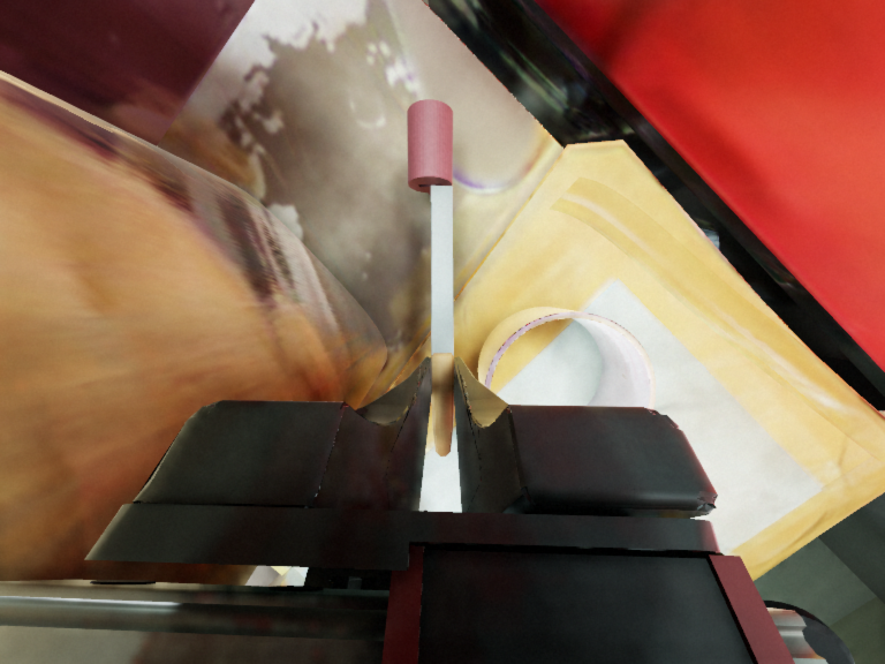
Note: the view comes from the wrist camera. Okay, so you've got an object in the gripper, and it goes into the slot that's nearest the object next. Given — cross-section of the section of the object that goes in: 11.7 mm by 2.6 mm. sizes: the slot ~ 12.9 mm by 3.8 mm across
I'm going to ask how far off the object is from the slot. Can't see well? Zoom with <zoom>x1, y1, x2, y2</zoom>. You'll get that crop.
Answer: <zoom>400, 140, 520, 260</zoom>
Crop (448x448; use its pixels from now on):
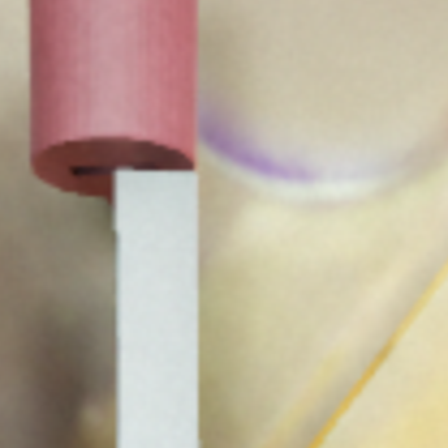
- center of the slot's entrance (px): (113, 170)
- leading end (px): (155, 174)
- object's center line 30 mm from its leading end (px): (156, 379)
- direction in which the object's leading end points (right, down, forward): [0.00, -1.00, 0.03]
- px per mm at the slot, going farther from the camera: 2.5
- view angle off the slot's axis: 71°
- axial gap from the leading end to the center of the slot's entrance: 2.2 mm
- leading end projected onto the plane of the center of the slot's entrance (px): (155, 157)
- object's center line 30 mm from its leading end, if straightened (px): (154, 388)
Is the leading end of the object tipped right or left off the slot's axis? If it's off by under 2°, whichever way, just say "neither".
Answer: neither
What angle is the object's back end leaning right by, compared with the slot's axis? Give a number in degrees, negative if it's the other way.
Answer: 0
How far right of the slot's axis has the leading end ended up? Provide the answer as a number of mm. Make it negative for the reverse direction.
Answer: +6.2
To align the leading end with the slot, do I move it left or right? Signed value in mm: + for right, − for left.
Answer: -6.2
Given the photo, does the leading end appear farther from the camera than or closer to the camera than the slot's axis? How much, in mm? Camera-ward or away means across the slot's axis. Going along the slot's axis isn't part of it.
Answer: closer, 5.0 mm
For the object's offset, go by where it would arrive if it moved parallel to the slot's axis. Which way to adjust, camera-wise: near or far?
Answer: Far.
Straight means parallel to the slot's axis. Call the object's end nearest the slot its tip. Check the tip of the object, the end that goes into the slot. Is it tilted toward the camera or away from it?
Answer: Away from it
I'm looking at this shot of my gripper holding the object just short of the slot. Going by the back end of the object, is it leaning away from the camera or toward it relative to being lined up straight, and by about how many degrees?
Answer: Toward the camera, 10°
